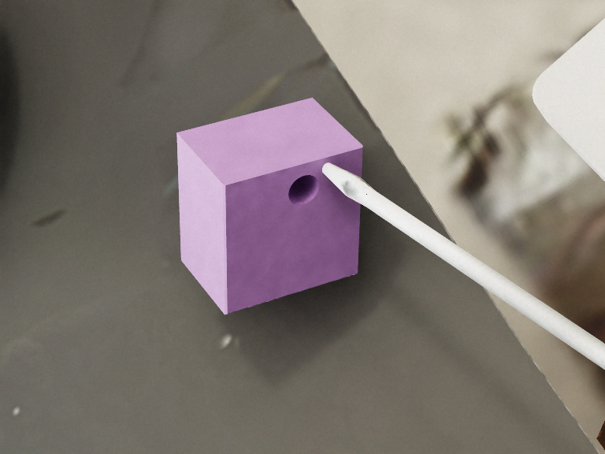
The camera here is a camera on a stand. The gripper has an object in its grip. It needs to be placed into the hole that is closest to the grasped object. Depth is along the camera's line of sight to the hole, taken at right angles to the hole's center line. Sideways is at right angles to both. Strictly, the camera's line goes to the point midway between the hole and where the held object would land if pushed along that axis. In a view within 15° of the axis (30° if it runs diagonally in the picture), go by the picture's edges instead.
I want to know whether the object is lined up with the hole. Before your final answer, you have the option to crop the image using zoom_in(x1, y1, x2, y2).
zoom_in(220, 90, 390, 260)
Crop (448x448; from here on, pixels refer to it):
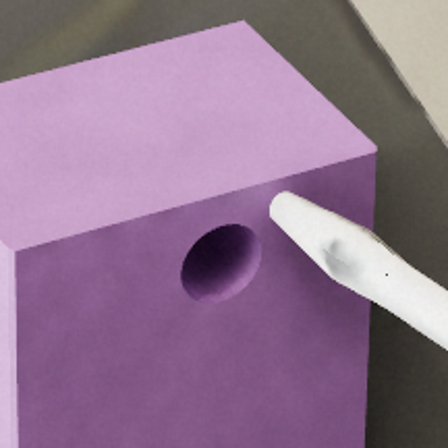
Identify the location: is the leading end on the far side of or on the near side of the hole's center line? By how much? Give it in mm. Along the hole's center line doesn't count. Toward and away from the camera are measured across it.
near side, 0.9 mm
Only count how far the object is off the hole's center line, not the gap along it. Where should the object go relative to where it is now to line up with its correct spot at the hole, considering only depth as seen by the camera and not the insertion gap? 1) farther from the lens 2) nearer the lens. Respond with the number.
1
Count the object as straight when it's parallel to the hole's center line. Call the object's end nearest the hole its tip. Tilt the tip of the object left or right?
Right
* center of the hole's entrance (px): [221, 263]
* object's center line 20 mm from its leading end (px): [405, 289]
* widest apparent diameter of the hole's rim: 92 px
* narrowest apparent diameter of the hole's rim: 66 px
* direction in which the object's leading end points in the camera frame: [-0.55, -0.40, 0.73]
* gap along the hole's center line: 1.2 mm
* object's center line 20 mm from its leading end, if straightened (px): [387, 311]
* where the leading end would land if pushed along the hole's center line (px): [276, 200]
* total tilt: 8 degrees
